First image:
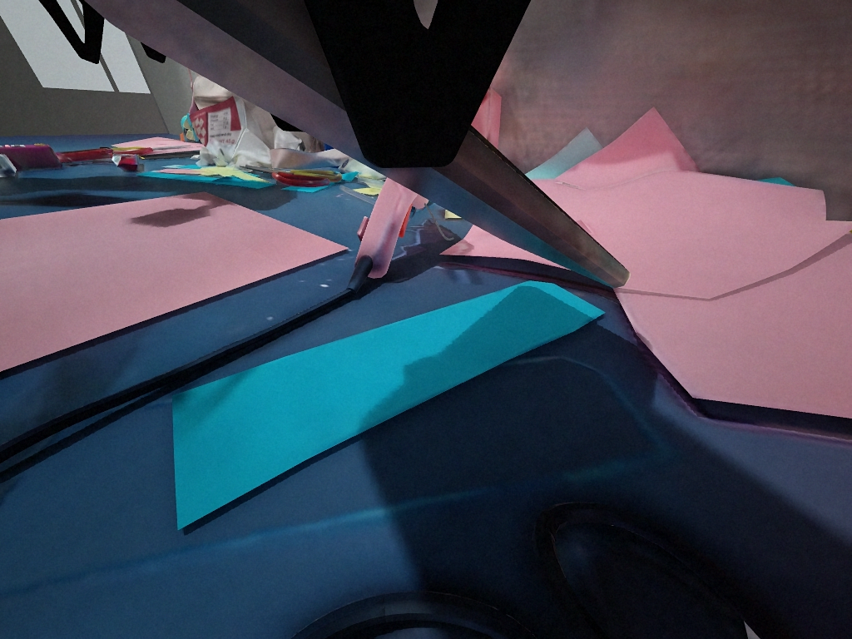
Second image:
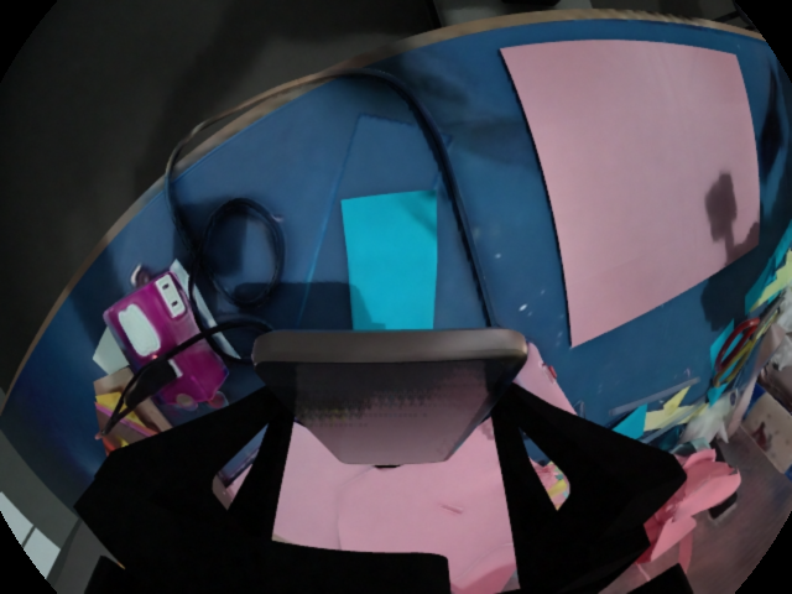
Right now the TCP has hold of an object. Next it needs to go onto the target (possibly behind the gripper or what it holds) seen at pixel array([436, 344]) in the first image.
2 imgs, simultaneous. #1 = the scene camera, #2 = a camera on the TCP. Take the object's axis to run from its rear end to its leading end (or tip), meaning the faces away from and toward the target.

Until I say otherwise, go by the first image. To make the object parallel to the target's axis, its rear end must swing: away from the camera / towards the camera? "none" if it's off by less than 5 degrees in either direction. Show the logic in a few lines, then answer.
If it were straight, the object would be seen about 77° from end-on
It's seen about 94° from end-on
Its rear end leans 94 - 77 = 17° away from the camera, so its leading end points towards the camera
=> Towards
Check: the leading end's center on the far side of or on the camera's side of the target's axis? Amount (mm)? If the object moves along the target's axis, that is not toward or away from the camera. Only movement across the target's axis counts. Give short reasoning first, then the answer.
The first image: leading end at x=444, y=199, target at x=436, y=344
The second image: leading end at x=393, y=422, target at x=392, y=351
Let g be the gap along the axis, d the offset away from the first image's camera, and s the offset to the right in the first image
s ≈ -0.1 mm
In the first image it looks 49.8 mm out along the axis: 0.76 g + 0.65 d = 49.8
In the second image it looks -0.1 mm across the axis (right is positive): 0.82 d - 0.58 s = -0.1
Solving: g = 65.7 mm, d = -0.2 mm
=> Camera's side, 0.2 mm
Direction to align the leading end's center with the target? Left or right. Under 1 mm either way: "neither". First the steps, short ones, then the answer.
Leading end at x=444, y=199, target at x=436, y=344
Gap along the axis ≈ 66.0 mm
Pushed straight on, it lands at x=435, y=344
Its miss has a component of 0.3 px left
Scale that way ≈ 2.07 px/mm
Offset = 0.3 / 2.07 = 0.1 mm
=> neither
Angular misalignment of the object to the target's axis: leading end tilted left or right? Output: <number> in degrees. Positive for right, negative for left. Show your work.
Leading end at x=444, y=199
10 mm back along its center line: x=457, y=170
If it were straight, that would be at x=446, y=167
The difference has a component of 11.4 px right
At about 3.04 px/mm, that's 11.4 / 3.04 = 3.8 mm
Its rear end leans asin(3.8 / 10) = 22° that way, so its leading end points left
=> -22
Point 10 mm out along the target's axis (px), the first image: x=437, y=328
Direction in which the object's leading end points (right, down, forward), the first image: [-0.41, 0.86, 0.31]
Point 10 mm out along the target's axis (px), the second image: x=392, y=360
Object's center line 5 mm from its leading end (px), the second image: x=393, y=432
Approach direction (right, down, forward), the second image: [-0.01, -0.38, 0.92]
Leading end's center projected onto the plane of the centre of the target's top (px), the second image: x=392, y=351
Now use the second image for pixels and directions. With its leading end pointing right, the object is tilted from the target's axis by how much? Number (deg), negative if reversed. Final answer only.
-1
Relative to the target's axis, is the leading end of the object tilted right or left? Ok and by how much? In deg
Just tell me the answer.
Left, 1 degree
